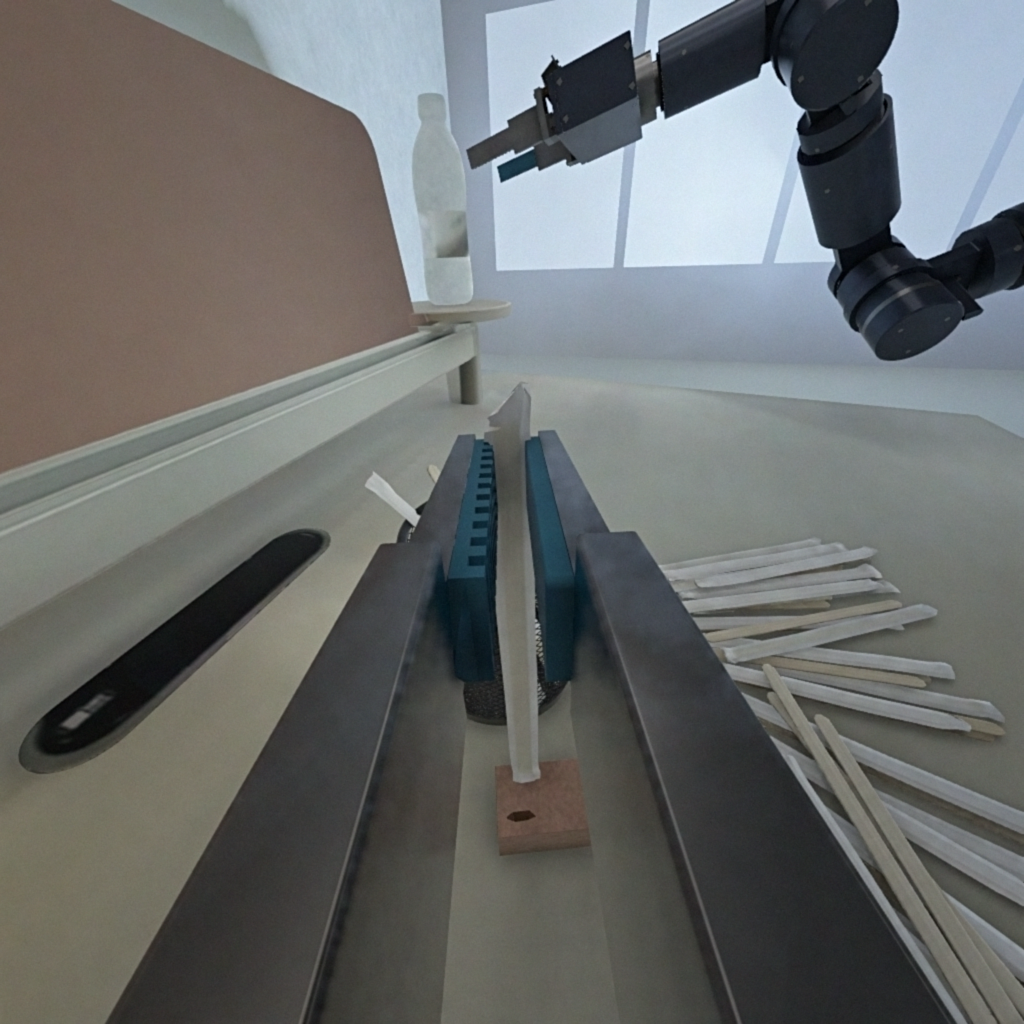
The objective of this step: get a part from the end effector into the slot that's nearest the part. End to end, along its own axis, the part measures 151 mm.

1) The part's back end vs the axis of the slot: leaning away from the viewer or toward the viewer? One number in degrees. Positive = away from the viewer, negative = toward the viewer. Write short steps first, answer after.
Lower end at [526, 779]
50 mm back along its center line: [522, 702]
If it were straight, that would be at [524, 701]
The difference has a component of 0.9 px toward the viewer
At about 2.9 px/mm, that's 0.9 / 2.9 = 0.3 mm
Its back end leans asin(0.3 / 50) = 0° that way
Answer: 0

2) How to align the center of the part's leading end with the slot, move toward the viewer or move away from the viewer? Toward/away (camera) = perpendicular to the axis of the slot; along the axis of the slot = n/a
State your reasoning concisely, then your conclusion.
Lower end at [526, 779], slot at [521, 816]
Gap along the axis ≈ 17.4 mm
Pushed straight in, it lands at [526, 800]
Its miss has a component of 15.4 px away from the viewer
Scale that way ≈ 2.86 px/mm
Offset = 15.4 / 2.86 = 5.4 mm
Answer: Toward

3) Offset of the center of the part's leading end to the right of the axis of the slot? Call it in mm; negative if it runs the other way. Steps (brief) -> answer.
Lower end at [526, 779], slot at [521, 816]
Gap along the axis ≈ 17.4 mm
Pushed straight in, it lands at [526, 800]
Its miss has a component of 6.2 px to the right
Scale that way ≈ 2.48 px/mm
Offset = 6.2 / 2.48 = 2.5 mm
Answer: 2.5

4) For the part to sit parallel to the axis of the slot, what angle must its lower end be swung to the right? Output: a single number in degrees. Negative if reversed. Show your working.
Lower end at [526, 779]
50 mm back along its center line: [522, 702]
If it were straight, that would be at [524, 701]
The difference has a component of 2.4 px to the left
At about 3.13 px/mm, that's 2.4 / 3.13 = 0.8 mm
Its back end leans asin(0.8 / 50) = 1° that way, so its lower end points to the right
Answer: -1
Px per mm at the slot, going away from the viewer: 2.9
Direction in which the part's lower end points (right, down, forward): [0.04, 0.84, 0.54]
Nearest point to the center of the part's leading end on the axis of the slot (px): [520, 795]
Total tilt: 1°
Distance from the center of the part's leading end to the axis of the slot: 5.9 mm
